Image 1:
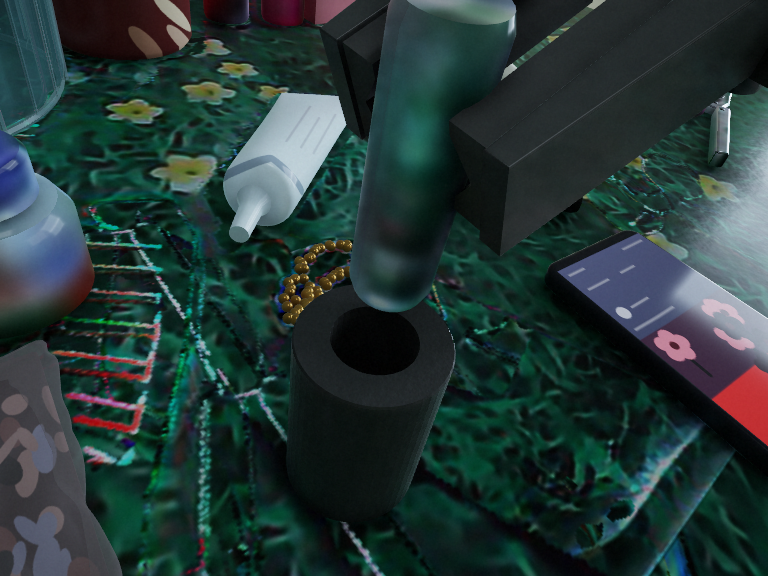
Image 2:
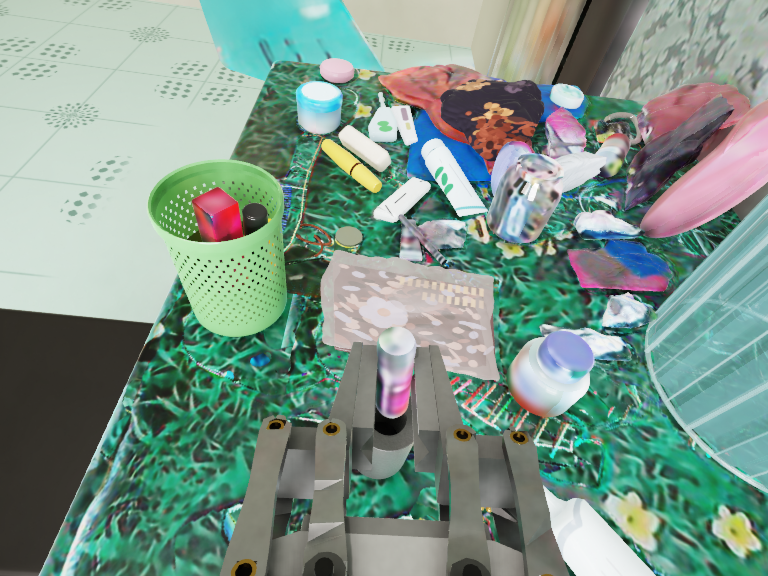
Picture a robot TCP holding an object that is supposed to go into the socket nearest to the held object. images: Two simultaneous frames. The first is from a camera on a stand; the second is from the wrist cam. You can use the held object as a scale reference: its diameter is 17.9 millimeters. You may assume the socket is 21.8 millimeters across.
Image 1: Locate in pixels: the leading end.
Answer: (389, 282)
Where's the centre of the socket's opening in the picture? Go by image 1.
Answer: (375, 338)
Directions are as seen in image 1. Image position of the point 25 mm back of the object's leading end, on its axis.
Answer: (410, 194)
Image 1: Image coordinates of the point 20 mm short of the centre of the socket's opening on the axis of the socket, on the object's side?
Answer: (387, 277)
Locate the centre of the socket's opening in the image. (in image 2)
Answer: (388, 416)
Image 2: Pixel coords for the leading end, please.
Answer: (391, 404)
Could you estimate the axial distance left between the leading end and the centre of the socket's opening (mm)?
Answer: 18.3
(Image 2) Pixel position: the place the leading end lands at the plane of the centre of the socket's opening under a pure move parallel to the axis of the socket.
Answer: (387, 417)
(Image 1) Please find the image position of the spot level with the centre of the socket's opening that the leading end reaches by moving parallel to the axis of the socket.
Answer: (377, 338)
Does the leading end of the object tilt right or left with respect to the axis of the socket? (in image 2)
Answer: right
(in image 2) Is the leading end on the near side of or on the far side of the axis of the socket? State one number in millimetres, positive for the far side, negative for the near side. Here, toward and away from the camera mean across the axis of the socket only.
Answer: -0.5
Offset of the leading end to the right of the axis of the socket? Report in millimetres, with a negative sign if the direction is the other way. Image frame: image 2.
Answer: -0.2
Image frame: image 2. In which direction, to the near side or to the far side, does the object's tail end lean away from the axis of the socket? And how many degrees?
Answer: 3° to the far side
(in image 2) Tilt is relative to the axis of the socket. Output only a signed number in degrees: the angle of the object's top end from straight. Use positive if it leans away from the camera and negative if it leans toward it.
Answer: 3
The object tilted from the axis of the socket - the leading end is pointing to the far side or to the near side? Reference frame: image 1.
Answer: far side
